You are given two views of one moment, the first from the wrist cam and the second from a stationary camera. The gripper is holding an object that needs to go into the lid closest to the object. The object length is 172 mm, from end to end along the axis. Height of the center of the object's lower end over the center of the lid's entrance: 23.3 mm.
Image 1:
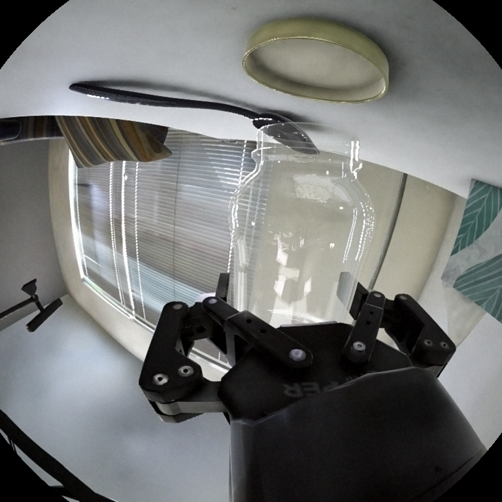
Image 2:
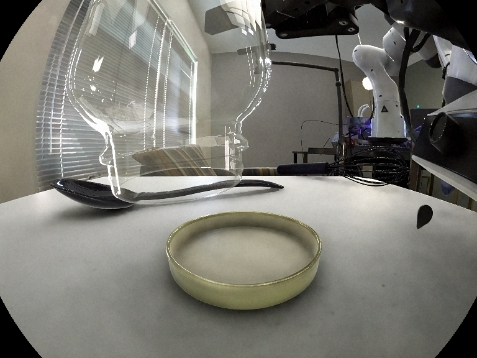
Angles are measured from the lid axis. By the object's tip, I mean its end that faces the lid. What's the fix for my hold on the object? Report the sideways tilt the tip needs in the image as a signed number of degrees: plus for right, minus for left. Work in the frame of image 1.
6°

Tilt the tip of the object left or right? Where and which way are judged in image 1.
Right

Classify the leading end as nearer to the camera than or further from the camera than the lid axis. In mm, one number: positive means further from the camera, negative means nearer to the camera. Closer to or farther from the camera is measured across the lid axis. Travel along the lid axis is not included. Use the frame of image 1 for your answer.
30.4

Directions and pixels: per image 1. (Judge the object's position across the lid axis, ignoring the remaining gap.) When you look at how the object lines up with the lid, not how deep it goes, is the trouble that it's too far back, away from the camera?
Yes

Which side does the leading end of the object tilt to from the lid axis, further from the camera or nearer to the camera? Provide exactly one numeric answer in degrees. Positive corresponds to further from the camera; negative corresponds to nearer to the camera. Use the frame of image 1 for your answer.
1

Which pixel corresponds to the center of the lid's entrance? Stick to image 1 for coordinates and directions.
[314, 77]

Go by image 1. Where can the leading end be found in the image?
[308, 134]

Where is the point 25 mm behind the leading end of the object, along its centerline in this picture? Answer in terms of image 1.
[306, 176]

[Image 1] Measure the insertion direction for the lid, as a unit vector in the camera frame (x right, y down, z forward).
[0.14, -0.91, -0.38]

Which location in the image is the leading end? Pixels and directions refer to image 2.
[176, 180]

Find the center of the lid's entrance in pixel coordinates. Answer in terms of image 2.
[243, 235]

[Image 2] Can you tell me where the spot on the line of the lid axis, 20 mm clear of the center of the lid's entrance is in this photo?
[243, 190]

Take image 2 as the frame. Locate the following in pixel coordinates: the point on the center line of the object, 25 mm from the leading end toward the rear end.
[172, 123]

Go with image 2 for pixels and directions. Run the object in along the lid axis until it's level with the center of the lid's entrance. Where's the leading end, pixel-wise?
[180, 228]

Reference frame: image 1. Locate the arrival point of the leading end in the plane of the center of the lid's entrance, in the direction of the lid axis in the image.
[313, 98]
